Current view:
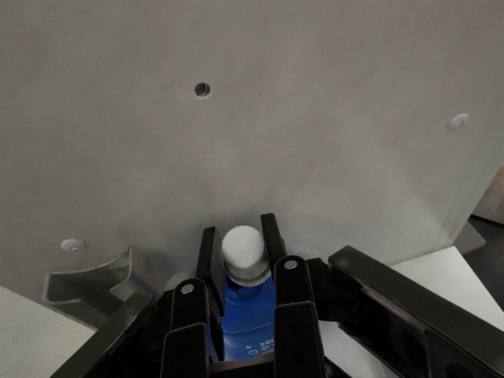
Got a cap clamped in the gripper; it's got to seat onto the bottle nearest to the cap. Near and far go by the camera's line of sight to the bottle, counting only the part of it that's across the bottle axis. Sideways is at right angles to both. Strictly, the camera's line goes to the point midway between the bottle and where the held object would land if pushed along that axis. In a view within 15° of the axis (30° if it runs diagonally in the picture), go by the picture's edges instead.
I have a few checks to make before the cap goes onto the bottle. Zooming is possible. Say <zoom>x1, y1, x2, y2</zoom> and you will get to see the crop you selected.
<zoom>170, 210, 300, 340</zoom>
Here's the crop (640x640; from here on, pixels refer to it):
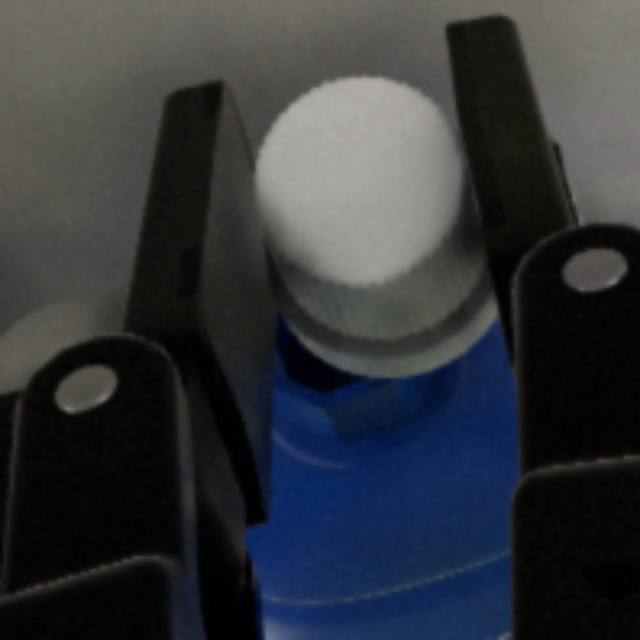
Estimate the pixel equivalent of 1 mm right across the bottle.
9.5
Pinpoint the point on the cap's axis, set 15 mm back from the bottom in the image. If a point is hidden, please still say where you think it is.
(367, 204)
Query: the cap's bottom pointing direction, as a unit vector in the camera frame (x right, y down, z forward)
[0.13, 0.48, 0.87]
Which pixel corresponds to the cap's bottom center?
(390, 252)
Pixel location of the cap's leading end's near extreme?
(449, 364)
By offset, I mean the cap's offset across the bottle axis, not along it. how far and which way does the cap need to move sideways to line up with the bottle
8.2 mm left
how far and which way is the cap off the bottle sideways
8.2 mm right
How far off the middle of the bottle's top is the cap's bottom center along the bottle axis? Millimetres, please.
11.2 mm
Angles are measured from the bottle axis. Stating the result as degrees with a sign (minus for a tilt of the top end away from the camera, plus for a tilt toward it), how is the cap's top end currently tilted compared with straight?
+9.1°
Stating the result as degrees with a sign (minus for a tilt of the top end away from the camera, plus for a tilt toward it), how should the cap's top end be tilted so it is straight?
-9.1°
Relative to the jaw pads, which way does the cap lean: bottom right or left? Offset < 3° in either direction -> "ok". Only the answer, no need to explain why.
ok
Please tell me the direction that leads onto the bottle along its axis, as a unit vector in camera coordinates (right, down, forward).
[0.19, 0.60, 0.78]
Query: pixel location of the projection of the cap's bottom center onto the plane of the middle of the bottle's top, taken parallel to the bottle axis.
(411, 297)
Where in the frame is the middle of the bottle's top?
(333, 316)
